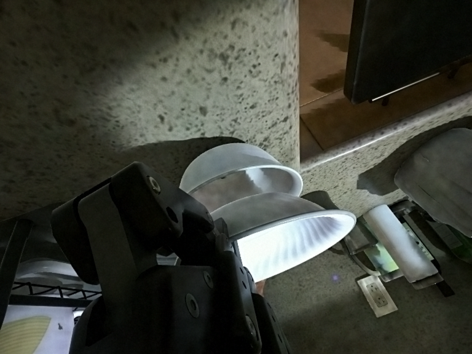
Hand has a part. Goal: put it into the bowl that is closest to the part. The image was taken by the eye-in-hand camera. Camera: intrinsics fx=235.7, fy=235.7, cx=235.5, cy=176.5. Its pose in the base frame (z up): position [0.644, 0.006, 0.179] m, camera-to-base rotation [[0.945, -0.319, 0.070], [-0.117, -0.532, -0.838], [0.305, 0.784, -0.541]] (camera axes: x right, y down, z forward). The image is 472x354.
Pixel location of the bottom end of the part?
(244, 221)
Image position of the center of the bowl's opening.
(239, 210)
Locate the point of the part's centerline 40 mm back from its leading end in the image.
(258, 260)
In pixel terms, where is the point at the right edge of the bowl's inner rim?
(300, 187)
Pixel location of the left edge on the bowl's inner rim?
(176, 233)
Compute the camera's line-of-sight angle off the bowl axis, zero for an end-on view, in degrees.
65 degrees
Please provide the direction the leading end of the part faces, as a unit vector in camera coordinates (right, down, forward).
[-0.31, -0.79, 0.53]
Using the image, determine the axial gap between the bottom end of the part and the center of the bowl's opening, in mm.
17.4 mm
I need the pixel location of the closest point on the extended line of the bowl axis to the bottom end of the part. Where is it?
(244, 225)
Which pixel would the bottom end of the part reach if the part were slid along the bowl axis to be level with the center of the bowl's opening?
(239, 207)
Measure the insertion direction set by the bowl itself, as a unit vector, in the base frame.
[0.00, 0.00, -1.00]
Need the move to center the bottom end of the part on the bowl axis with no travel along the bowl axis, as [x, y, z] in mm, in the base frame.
[-0.7, -8.7, 0.0]
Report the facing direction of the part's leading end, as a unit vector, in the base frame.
[0.00, 0.01, -1.00]
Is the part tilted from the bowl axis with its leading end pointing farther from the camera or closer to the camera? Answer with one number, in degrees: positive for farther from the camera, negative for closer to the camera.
-1
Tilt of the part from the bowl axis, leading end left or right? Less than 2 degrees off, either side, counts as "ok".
ok
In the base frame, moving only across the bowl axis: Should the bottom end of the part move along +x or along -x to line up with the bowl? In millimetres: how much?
-x, 0.7 mm
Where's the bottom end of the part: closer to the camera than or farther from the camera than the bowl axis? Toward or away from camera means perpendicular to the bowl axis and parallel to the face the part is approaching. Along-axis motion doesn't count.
Closer
